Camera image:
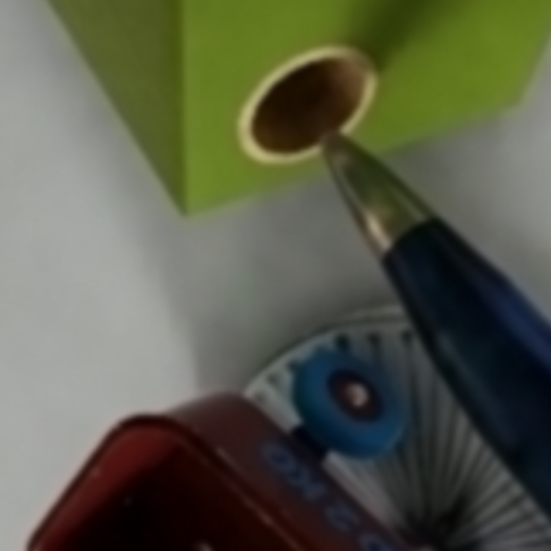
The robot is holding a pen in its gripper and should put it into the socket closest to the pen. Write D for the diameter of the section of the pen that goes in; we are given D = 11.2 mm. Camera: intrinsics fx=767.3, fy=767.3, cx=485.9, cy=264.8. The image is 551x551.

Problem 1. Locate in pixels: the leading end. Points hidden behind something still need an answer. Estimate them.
[329, 137]
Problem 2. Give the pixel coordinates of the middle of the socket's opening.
[310, 108]
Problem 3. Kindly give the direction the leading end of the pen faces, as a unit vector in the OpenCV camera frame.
[-0.60, -0.73, 0.32]
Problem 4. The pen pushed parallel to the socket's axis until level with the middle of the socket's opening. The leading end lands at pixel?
[314, 117]
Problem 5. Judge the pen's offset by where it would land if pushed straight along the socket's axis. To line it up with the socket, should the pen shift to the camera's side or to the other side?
the camera's side
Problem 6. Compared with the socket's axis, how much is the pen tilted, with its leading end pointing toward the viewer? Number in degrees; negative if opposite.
0
